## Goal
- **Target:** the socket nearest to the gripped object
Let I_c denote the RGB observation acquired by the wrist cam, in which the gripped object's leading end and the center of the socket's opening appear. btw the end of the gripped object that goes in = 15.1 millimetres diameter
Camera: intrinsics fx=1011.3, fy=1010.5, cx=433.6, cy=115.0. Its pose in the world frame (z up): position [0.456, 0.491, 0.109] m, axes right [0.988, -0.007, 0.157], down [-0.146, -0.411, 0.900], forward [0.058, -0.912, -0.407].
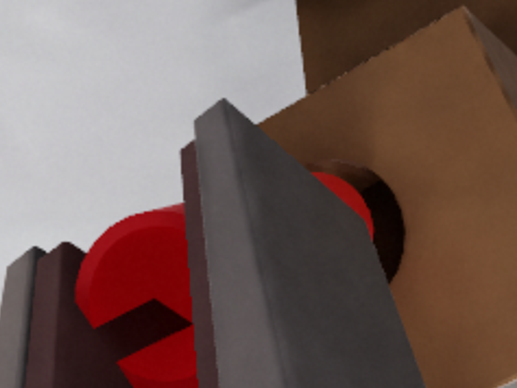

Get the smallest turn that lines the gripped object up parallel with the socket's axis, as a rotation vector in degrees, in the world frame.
[-10, -5, 4]
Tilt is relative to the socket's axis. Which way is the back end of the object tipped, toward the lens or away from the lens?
Toward the lens
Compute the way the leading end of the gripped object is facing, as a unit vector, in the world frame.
[0.24, -0.89, -0.39]
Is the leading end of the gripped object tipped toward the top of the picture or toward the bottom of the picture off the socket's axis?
Up
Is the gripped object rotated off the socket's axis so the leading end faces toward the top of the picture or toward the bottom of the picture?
Up
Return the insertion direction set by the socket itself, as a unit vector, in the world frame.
[0.32, -0.92, -0.21]
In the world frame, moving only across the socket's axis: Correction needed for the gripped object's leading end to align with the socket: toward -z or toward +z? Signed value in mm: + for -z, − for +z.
-0.7
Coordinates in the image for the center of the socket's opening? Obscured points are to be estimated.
(330, 236)
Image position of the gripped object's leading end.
(317, 230)
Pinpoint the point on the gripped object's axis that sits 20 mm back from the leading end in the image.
(261, 256)
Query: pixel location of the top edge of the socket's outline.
(338, 158)
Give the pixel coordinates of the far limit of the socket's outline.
(260, 230)
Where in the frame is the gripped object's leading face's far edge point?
(260, 226)
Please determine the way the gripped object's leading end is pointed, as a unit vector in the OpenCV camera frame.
[0.18, -0.02, 0.98]
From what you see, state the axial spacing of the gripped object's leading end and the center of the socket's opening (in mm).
3.0 mm
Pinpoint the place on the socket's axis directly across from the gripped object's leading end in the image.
(321, 235)
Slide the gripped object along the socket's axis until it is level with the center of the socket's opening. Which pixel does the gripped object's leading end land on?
(326, 231)
